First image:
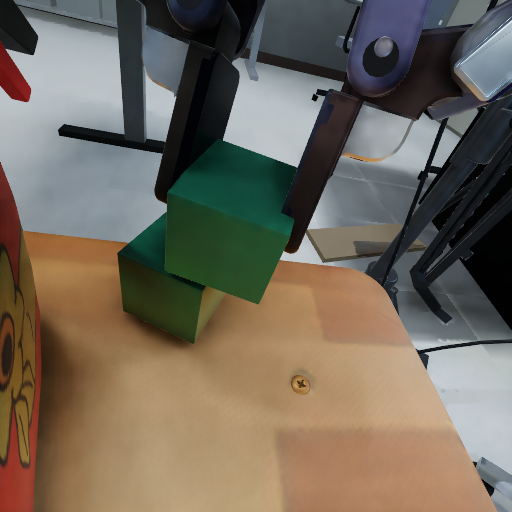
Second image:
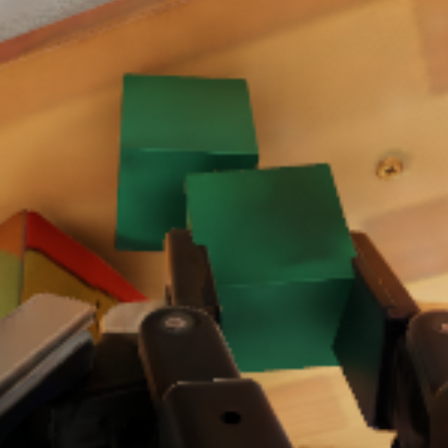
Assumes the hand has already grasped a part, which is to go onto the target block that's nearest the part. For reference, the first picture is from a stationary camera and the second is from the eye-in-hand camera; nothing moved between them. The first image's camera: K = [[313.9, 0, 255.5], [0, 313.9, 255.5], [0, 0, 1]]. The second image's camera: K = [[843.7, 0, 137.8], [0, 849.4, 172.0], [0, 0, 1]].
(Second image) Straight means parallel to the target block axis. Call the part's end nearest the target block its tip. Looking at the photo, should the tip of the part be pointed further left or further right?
It should be pointed further right.

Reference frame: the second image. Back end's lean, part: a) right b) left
a

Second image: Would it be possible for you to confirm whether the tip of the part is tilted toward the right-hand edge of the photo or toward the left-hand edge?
It is tilted toward the left-hand edge.

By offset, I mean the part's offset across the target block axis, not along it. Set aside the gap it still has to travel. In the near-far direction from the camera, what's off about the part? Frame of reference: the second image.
It's too far from the camera.

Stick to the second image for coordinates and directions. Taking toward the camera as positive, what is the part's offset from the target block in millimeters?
-2.1 mm

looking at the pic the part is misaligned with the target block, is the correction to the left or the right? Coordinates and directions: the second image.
to the left

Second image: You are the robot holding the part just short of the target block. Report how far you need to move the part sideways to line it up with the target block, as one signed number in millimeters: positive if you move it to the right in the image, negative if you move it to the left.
-15.0 mm

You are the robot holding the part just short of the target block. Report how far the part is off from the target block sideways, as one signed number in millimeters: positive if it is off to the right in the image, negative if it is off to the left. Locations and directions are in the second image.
+15.0 mm

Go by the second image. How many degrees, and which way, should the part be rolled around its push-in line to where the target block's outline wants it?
7° clockwise.

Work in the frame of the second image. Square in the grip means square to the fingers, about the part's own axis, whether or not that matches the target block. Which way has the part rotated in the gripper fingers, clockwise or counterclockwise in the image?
Counterclockwise

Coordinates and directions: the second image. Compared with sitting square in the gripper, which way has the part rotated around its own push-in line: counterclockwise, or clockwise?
It has rotated counterclockwise, by 6 degrees.

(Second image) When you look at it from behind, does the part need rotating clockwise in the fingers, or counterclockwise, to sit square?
clockwise

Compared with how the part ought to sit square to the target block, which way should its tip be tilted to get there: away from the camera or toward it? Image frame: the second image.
Away from the camera

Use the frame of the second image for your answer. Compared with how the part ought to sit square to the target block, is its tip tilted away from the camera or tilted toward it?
Toward it

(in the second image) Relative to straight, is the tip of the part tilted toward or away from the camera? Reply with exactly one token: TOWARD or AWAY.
TOWARD
